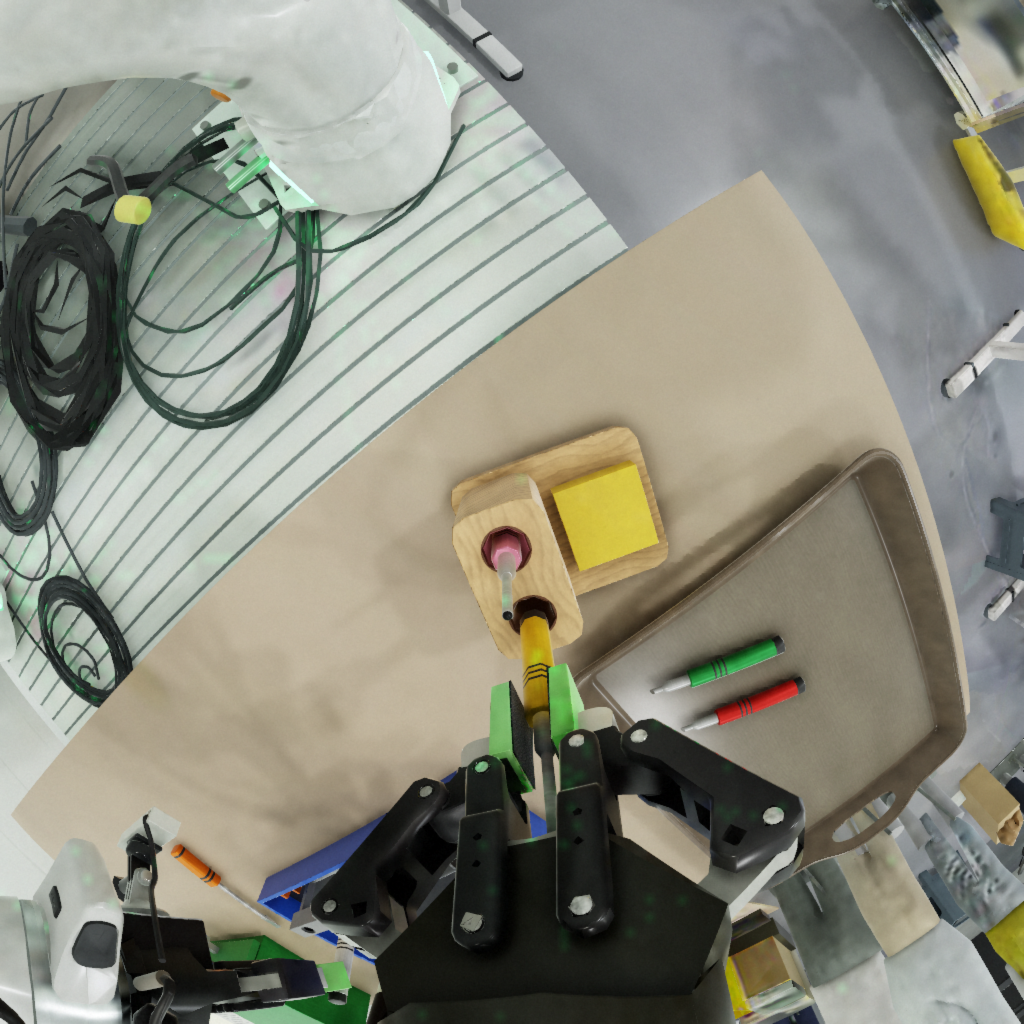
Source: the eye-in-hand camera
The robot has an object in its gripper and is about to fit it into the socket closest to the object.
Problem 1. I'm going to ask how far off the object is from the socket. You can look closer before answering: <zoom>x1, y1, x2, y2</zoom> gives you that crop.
<zoom>490, 580, 610, 700</zoom>
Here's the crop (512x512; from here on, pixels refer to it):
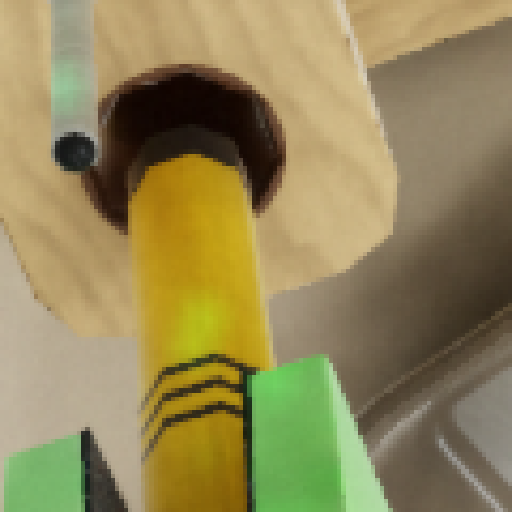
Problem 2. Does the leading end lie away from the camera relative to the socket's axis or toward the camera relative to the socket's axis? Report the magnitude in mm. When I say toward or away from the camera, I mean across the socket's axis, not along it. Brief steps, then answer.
Leading end at (187, 171), socket at (182, 158)
Gap along the axis ≈ 2.7 mm
Pushed straight in, it lands at (185, 161)
Its miss has a component of 3.3 px away from the camera
Scale that way ≈ 7.53 px/mm
Offset = 3.3 / 7.53 = 0.4 mm
So: Away, 0.4 mm
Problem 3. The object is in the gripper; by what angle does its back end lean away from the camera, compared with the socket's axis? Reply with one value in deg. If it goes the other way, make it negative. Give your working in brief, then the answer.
If it were straight, the object would be seen about 28° from end-on
It's seen about 30° from end-on
Its back end leans 30 - 28 = 2° away from the camera, so its leading end points toward the camera
So: 2
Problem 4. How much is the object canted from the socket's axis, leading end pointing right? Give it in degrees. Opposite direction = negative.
1
